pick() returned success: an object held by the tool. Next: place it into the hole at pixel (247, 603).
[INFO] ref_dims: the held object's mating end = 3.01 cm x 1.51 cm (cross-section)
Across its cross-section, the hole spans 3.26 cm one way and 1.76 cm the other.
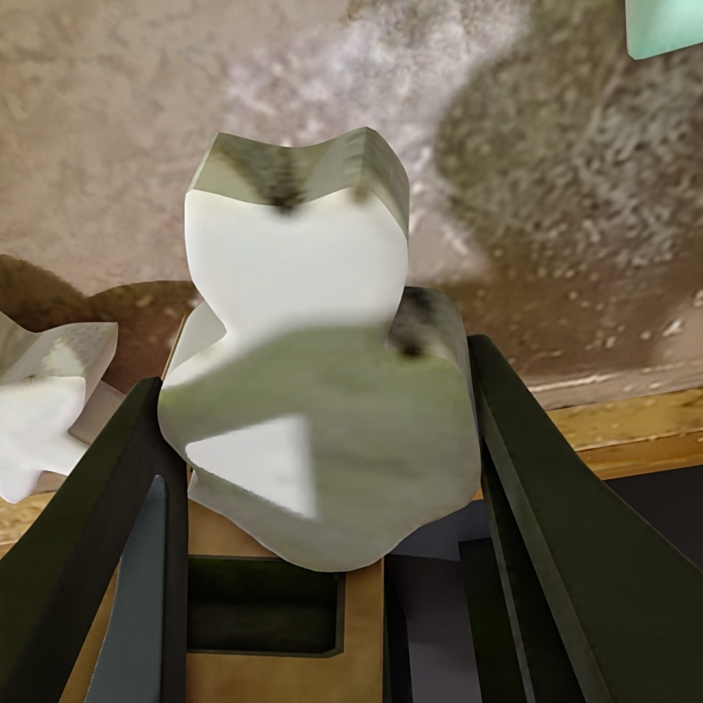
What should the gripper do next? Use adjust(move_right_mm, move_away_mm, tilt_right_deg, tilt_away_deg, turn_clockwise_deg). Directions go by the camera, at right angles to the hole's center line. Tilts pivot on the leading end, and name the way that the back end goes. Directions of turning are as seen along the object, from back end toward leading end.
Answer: adjust(-15.8, -10.2, 1, 4, -4)

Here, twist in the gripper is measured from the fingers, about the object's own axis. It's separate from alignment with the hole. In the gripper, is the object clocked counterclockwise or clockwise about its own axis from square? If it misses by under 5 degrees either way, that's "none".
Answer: clockwise

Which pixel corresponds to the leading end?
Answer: [325, 539]

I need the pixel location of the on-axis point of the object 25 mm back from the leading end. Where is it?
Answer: [320, 461]

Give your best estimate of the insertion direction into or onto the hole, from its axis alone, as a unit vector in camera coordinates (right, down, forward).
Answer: [0.01, 0.76, 0.65]

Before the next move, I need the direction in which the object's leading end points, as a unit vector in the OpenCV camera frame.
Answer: [0.01, 0.71, 0.70]

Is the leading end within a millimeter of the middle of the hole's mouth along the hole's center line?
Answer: yes

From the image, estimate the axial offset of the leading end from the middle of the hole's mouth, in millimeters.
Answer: 0.9

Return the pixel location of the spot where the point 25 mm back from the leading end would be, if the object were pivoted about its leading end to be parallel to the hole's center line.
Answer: [321, 453]

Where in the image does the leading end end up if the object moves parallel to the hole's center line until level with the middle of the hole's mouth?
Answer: [325, 542]
